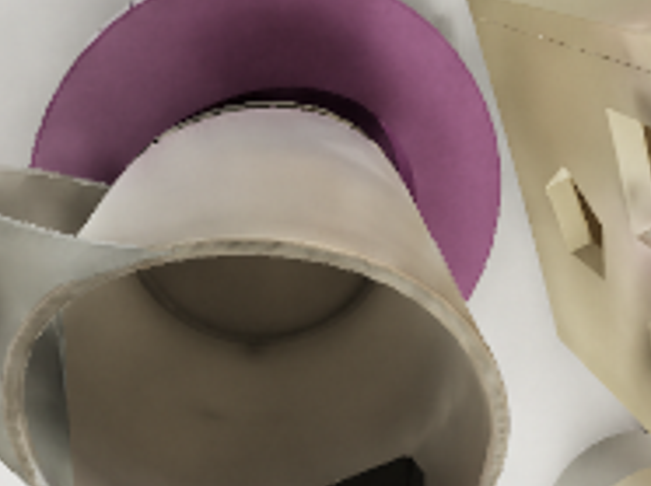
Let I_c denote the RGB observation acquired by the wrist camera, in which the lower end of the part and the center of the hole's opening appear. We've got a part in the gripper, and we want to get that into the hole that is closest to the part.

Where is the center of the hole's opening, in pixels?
(273, 213)
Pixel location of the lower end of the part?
(256, 227)
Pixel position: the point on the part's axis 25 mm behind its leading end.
(257, 261)
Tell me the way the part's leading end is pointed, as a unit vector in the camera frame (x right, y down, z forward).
[-0.12, -0.24, 0.96]
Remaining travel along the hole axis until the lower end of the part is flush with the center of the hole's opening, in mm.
Unclear at this size: probably 0 to 15 mm. A closer look would settle it.
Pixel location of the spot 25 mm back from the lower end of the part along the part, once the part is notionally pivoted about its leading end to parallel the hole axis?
(268, 260)
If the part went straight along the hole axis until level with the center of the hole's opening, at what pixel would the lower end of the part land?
(252, 214)
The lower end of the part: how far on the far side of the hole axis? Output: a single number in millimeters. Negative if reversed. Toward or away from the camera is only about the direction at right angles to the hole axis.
-2.0
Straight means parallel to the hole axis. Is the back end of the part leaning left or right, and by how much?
Left, 6.3°
